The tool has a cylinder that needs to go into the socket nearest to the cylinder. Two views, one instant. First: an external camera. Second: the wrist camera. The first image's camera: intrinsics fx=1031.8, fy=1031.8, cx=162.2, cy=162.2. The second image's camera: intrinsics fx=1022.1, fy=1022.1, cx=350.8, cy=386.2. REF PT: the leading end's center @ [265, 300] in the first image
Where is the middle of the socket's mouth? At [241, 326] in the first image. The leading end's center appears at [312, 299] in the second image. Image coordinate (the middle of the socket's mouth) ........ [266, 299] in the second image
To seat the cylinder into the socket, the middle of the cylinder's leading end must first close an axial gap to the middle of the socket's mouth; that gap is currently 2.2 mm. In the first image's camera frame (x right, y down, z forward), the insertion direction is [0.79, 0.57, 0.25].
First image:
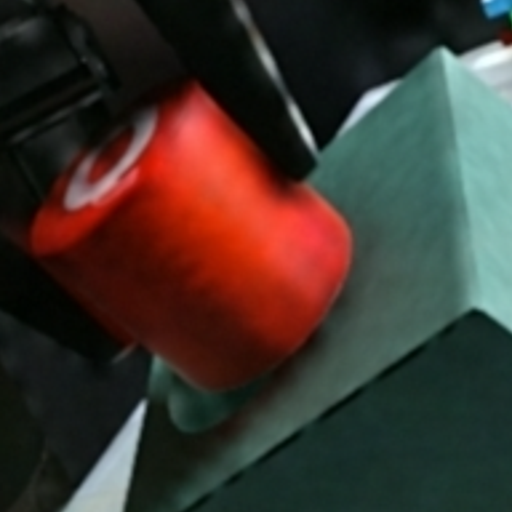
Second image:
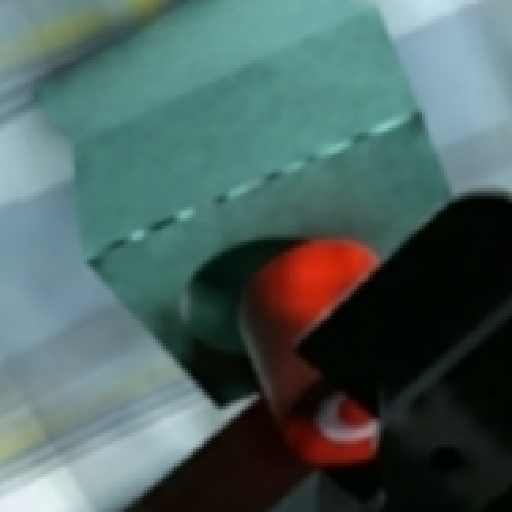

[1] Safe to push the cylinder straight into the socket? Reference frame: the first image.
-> No. Swing the cylinder's tail end 6.5° toward the bottom of the picture and 4.4° away from the viewer, pivoting on its leading end. Move the cylinder 4.7 mm toward the bottom of the picture and 7.0 mm away from the viewer. Then slide it straight in.
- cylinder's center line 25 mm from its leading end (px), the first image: [132, 179]
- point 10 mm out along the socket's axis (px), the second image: [276, 338]
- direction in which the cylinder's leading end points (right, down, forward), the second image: [-0.34, -0.72, 0.60]
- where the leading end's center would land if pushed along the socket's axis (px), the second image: [310, 291]
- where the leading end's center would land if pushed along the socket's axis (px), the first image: [278, 309]
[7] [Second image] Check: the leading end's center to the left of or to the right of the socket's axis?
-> right
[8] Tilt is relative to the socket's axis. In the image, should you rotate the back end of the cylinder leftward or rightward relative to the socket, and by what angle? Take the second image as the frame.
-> Leftward, 7.5°
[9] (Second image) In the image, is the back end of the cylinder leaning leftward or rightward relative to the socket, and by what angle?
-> Rightward, 7.5°
